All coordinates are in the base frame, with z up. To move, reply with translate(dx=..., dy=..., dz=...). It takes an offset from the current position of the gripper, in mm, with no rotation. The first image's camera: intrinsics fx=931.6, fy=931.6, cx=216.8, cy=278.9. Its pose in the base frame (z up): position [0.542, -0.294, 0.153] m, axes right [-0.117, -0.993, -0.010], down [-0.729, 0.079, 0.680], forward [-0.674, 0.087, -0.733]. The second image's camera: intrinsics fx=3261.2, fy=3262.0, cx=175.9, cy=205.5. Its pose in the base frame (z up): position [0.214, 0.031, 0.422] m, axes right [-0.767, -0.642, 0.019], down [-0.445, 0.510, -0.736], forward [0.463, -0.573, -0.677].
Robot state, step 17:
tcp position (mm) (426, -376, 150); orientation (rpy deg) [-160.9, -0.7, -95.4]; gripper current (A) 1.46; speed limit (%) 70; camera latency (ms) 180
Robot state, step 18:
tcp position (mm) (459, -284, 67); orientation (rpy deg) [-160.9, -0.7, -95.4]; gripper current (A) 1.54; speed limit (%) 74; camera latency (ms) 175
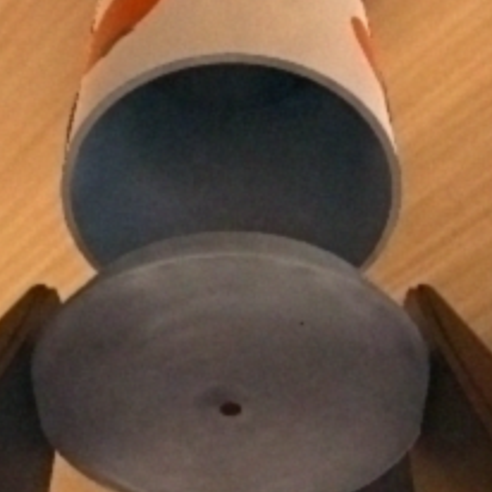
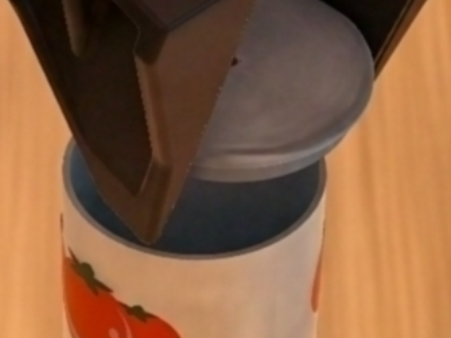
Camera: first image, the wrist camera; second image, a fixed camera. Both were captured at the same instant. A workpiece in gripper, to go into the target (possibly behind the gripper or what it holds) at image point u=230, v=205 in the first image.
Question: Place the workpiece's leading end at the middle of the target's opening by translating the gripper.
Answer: translate(dx=7, dy=-1, dz=-21)

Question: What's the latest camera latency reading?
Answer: 175 ms

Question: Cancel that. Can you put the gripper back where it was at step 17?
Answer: translate(dx=-33, dy=-92, dz=83)
